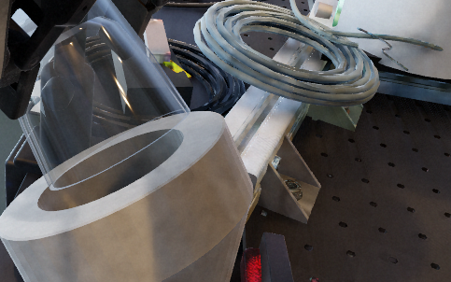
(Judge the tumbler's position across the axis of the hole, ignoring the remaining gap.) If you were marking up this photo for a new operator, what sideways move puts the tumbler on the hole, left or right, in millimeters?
Left, 8.4 mm
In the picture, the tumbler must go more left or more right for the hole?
More left
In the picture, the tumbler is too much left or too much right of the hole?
Too much right
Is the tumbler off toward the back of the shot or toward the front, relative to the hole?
Toward the front
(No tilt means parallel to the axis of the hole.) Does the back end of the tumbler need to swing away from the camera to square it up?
No
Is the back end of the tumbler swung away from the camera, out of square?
Yes
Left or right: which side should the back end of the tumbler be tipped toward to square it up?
Right
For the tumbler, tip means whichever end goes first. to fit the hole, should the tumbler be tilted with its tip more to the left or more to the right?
left
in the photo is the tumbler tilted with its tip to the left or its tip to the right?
right
